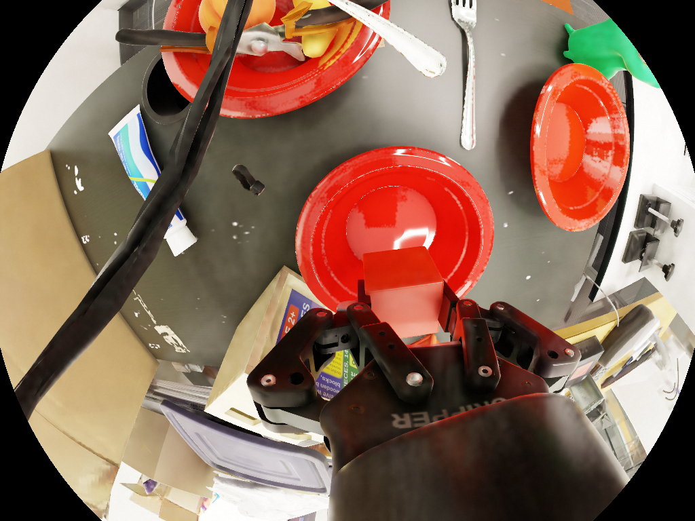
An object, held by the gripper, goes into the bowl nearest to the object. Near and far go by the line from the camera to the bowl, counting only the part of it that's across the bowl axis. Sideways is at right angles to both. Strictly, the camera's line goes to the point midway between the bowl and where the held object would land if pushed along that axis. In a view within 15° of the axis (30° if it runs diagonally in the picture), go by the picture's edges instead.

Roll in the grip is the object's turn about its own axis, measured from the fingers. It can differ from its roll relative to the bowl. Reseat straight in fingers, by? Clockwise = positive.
+7.7°
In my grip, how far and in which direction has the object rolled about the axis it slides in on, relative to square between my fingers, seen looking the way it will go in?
7.7° counterclockwise
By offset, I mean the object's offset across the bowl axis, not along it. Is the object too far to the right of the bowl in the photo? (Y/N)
N
